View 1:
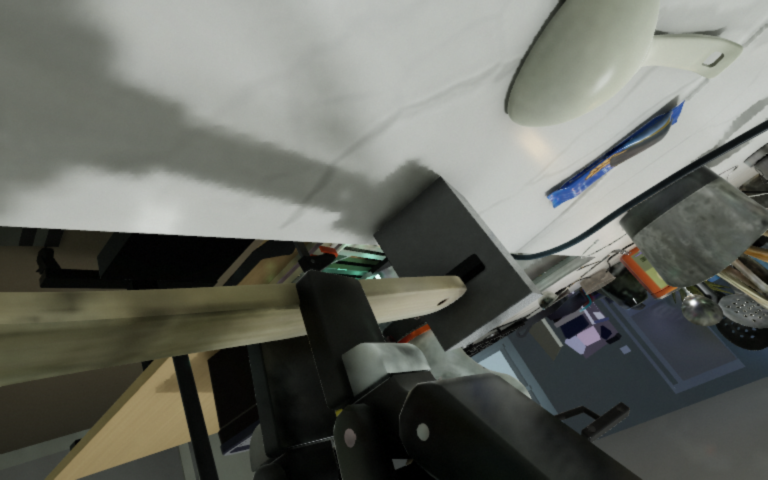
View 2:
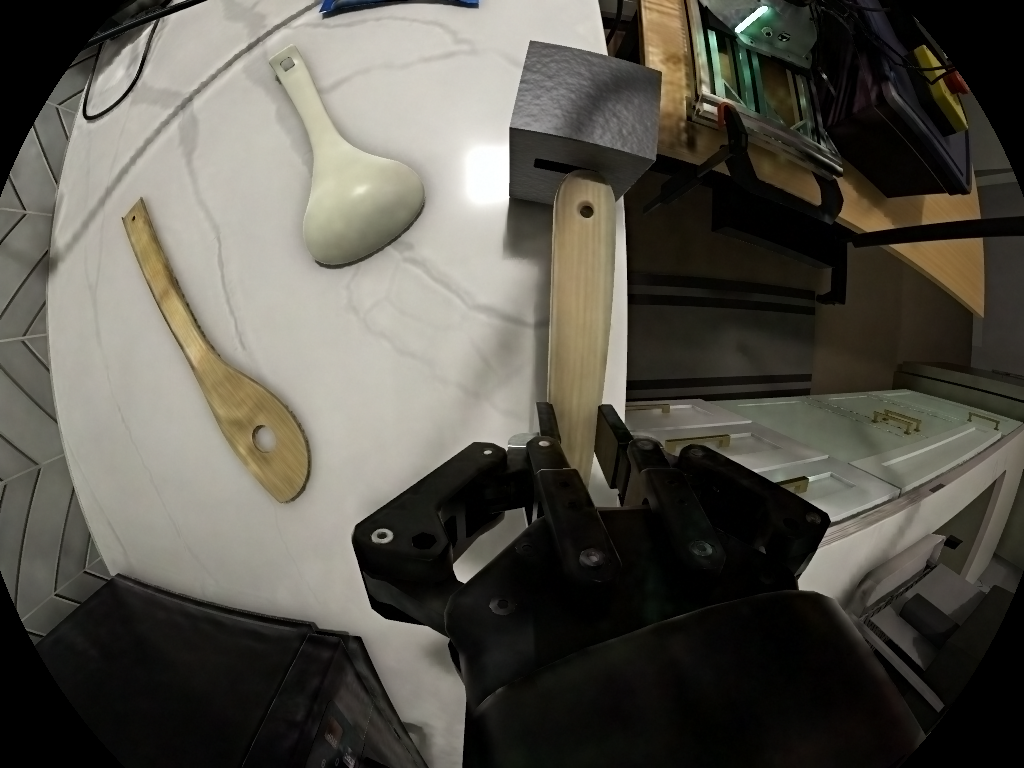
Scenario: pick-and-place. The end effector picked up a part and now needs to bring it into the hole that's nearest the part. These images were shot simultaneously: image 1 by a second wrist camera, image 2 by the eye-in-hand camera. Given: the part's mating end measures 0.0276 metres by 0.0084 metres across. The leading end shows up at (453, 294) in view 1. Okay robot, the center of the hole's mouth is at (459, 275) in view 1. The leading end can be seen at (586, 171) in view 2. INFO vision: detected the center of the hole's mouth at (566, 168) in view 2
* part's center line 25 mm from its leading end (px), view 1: (434, 295)
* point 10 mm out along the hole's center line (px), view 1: (454, 274)
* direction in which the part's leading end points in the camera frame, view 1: [0.56, 0.09, 0.82]
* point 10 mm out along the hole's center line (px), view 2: (562, 187)
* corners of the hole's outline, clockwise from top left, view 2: (534, 157), (600, 171), (595, 180), (532, 167)
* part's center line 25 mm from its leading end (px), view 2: (584, 222)
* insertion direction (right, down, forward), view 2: [0.18, -0.97, -0.16]
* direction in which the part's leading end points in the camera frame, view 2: [0.07, -0.98, -0.16]
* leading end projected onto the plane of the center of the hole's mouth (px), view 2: (586, 167)
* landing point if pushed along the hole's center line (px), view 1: (454, 294)

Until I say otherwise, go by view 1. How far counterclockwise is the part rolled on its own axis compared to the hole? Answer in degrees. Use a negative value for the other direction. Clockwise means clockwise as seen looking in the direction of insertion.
-1

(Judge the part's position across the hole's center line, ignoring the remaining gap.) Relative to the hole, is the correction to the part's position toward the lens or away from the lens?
Toward the lens

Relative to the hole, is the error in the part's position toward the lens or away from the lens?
Away from the lens

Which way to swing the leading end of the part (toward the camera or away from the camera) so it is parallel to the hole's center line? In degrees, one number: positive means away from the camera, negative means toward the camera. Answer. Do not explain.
4

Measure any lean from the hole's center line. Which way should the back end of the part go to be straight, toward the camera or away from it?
Toward the camera, by 4°.

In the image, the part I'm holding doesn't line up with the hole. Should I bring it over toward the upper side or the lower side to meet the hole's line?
upper

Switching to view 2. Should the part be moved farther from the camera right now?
Yes

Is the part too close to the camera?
Yes.
